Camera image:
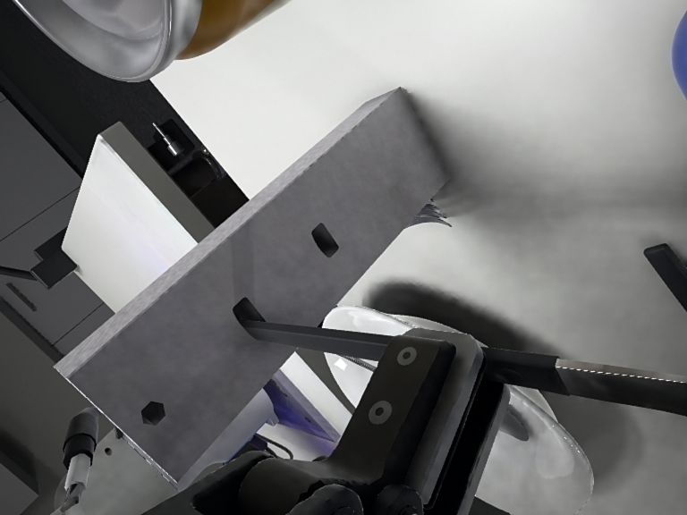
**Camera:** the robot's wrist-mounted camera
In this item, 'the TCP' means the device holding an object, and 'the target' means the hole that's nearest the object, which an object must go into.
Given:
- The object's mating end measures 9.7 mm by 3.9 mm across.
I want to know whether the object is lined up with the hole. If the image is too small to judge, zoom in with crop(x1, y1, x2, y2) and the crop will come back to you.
crop(190, 270, 300, 380)
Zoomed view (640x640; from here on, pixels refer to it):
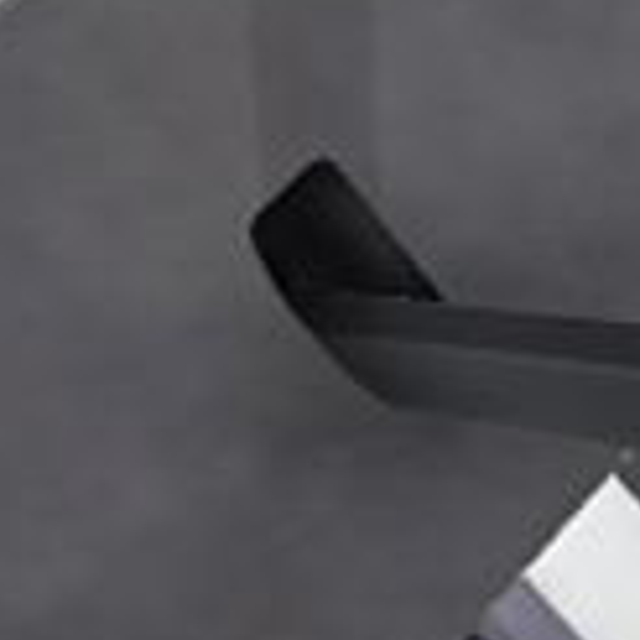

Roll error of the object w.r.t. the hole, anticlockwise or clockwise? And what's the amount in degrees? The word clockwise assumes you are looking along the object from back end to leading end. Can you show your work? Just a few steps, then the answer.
Across its leading end, its midline runs from (334, 374) to (365, 325)
Matched to the hole, that would run from (331, 371) to (368, 328)
So it's rolled about 9° anticlockwise
Answer: Anticlockwise, 9 deg

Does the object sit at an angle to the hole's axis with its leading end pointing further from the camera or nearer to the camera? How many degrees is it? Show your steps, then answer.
If it were straight, the object would be seen about 27° from end-on
It's seen about 38° from end-on
Its back end leans 38 - 27 = 11° further from the camera, so its leading end points nearer to the camera
Answer: Nearer, 11 deg

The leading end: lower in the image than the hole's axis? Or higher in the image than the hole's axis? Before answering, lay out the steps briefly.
Leading end at (350, 349), hole at (344, 275)
Gap along the axis ≈ 2.3 mm
Pushed straight in, it lands at (333, 346)
Its miss has a component of 72.6 px toward the bottom of the picture
Scale that way ≈ 15.96 px/mm
Offset = 72.6 / 15.96 = 4.5 mm
Answer: Lower

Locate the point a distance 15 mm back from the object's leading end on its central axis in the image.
(504, 373)

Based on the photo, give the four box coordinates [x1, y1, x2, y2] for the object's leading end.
[299, 292, 401, 402]

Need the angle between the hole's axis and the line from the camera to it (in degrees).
27 deg

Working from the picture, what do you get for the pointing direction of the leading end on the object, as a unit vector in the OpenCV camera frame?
[-0.74, 0.00, 0.68]

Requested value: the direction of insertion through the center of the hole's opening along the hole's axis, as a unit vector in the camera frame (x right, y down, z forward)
[-0.60, 0.04, 0.80]

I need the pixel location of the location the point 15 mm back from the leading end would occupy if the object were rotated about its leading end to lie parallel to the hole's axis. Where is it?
(465, 369)

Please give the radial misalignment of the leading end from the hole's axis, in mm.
4.6 mm

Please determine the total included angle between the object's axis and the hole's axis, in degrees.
11 deg
